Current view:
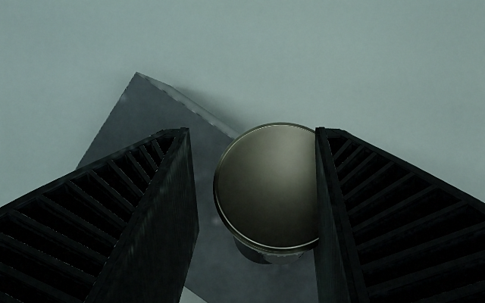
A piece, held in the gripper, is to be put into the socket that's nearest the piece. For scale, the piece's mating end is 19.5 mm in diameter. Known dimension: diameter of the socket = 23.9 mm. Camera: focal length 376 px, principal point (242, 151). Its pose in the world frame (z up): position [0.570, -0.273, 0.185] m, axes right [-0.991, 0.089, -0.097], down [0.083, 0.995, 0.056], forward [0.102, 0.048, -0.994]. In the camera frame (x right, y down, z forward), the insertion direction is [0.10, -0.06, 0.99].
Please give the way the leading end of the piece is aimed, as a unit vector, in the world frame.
[0.03, 0.42, -0.91]
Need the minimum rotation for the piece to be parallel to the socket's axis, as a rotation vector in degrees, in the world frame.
[-25, 2, 0]
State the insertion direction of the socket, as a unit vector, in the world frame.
[0.00, 0.00, -1.00]
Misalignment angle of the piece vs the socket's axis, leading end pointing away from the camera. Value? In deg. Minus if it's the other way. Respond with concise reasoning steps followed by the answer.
Leading end at (280, 235)
50 mm back along its center line: (280, 200)
If it were straight, that would be at (281, 300)
The difference has a component of 92.6 px toward the camera
At about 4.43 px/mm, that's 92.6 / 4.43 = 20.9 mm
Its rear end leans asin(20.9 / 50) = 25° that way, so its leading end points away from the camera
Final answer: 25
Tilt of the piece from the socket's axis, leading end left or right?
Right
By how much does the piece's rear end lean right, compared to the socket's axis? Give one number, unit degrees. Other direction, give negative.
-2
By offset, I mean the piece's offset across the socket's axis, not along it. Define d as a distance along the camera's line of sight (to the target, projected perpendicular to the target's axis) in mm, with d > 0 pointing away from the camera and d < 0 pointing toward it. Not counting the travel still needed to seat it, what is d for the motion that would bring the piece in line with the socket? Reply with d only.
2.0
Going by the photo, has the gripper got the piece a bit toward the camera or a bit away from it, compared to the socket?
A bit toward the camera, 2.0 mm.
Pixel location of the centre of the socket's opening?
(264, 233)
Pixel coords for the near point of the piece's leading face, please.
(282, 208)
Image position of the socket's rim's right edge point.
(296, 235)
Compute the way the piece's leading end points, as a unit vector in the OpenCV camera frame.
[0.09, 0.37, 0.93]
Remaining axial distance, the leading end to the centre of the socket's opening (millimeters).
9.1 mm
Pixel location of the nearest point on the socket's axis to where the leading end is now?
(263, 240)
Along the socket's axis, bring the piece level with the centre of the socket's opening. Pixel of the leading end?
(280, 229)
